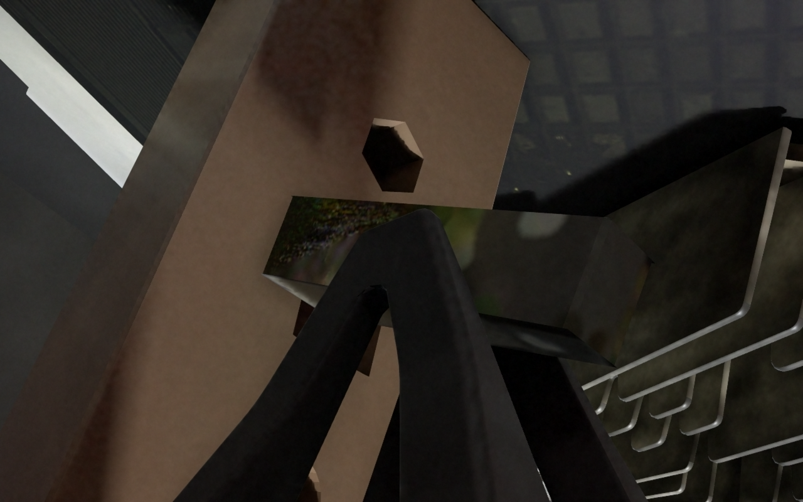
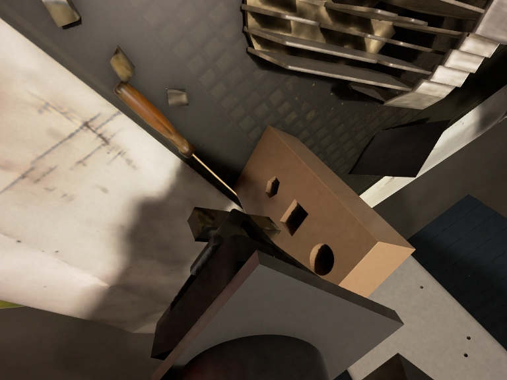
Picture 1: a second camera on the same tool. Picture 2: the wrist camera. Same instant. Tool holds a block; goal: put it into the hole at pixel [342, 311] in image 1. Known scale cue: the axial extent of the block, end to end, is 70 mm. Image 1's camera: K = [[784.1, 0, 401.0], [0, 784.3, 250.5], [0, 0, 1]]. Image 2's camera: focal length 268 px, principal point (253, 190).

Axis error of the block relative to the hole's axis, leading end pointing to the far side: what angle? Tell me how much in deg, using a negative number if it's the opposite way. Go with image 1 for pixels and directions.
2.5

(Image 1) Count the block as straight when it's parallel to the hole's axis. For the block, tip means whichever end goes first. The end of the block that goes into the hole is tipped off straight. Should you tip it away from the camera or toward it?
toward

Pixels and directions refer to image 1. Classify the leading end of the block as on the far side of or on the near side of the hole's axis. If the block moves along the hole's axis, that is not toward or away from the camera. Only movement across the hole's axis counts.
near side

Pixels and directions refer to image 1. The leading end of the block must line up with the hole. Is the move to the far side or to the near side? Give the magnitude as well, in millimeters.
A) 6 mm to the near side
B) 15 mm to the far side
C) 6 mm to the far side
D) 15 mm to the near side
B

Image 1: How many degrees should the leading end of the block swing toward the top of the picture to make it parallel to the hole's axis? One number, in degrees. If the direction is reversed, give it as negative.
-11.2

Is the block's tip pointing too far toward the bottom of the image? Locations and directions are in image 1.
No
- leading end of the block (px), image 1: (309, 257)
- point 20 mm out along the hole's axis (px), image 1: (404, 303)
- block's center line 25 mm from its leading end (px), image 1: (392, 266)
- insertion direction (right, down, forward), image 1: [-0.68, 0.14, 0.72]
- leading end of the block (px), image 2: (269, 232)
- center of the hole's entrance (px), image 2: (293, 217)
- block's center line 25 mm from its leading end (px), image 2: (246, 229)
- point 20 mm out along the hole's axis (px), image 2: (273, 213)
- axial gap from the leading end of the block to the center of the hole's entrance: 11 mm
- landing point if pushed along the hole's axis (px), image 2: (279, 234)
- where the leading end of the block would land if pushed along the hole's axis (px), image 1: (278, 264)

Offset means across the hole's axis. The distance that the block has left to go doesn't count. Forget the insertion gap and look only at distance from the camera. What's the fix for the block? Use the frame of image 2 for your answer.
Move it toward the camera.

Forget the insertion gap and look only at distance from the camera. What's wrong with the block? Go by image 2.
Too far from the camera.
